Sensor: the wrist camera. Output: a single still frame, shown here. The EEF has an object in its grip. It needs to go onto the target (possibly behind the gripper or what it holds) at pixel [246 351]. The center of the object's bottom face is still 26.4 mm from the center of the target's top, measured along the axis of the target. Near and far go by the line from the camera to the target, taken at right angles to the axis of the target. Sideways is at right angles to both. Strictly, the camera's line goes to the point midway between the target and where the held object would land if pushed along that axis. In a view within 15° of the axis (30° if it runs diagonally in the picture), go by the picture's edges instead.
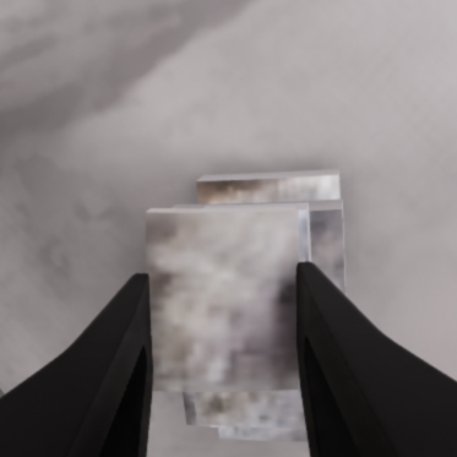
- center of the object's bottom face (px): (223, 295)
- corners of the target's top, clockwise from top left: (179, 262), (303, 262), (309, 428), (196, 424)
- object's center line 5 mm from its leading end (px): (223, 301)
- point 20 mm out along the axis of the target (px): (231, 389)
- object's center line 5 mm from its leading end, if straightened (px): (217, 304)
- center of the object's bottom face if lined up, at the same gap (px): (225, 403)
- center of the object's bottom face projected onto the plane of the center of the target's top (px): (245, 256)
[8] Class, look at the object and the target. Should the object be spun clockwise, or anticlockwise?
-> anticlockwise
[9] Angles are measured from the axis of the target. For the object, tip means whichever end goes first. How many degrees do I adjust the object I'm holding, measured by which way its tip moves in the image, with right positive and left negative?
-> 8°
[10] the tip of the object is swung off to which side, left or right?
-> left
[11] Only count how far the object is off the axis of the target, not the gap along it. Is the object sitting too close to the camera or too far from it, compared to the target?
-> Too close
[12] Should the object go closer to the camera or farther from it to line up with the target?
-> Farther
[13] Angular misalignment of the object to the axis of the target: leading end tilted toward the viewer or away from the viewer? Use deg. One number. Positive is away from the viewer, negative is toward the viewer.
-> +13
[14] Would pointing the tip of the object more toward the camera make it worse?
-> No
